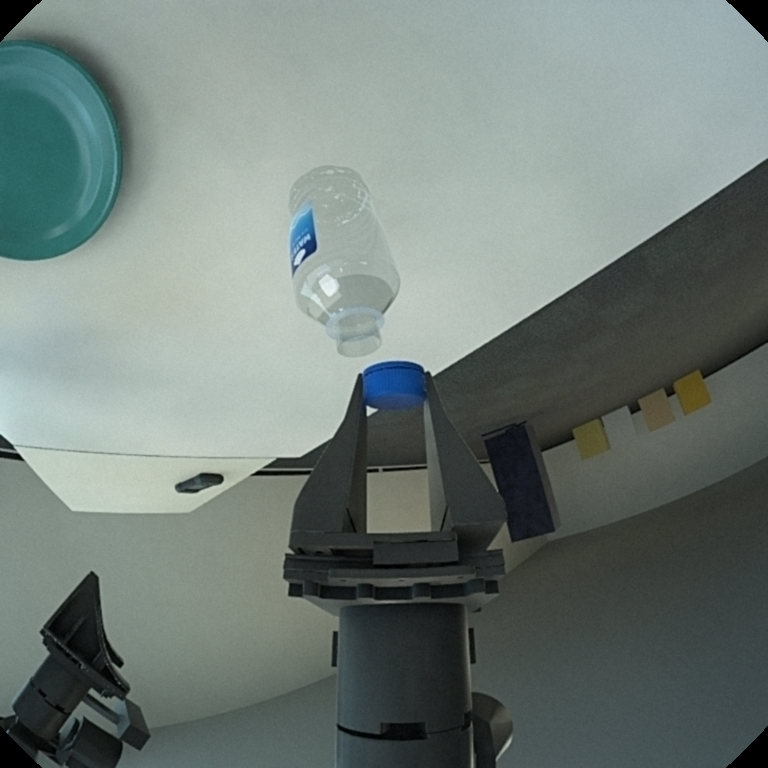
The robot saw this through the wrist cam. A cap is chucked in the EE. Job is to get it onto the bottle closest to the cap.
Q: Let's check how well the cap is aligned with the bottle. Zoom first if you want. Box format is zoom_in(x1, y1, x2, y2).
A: zoom_in(310, 270, 470, 430)
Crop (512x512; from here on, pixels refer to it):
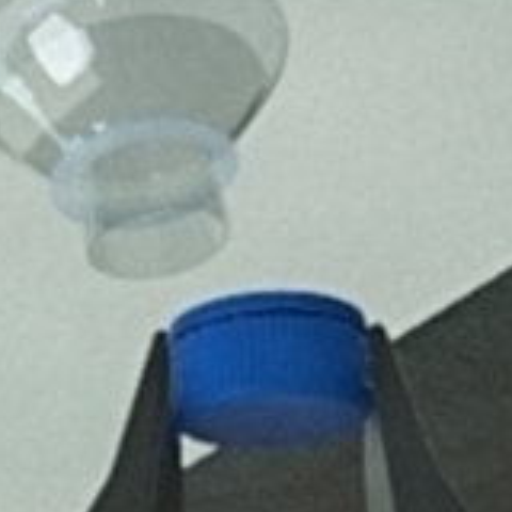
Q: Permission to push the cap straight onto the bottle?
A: Not yet. Swing the cap's back end 10° right and 3° towards the camera, pivoting on its leading end. Move the cap 13.4 mm left and 2.7 mm away from the camera. Then slide it straight on.
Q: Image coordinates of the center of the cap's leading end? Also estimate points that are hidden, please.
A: x=267, y=328
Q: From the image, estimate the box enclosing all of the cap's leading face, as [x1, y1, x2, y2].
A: [167, 289, 365, 361]
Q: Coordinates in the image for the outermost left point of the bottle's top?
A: x=86, y=261
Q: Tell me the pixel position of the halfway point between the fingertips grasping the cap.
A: x=278, y=351
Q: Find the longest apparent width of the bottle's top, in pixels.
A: 148 px
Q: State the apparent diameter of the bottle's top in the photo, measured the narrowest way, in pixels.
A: 71 px
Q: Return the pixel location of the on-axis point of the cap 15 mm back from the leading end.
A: x=273, y=423
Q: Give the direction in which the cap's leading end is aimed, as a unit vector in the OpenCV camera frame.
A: [-0.05, -0.94, 0.33]
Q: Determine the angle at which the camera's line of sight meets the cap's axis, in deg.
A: 69°
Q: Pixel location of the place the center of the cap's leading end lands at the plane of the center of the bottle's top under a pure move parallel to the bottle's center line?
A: x=238, y=216
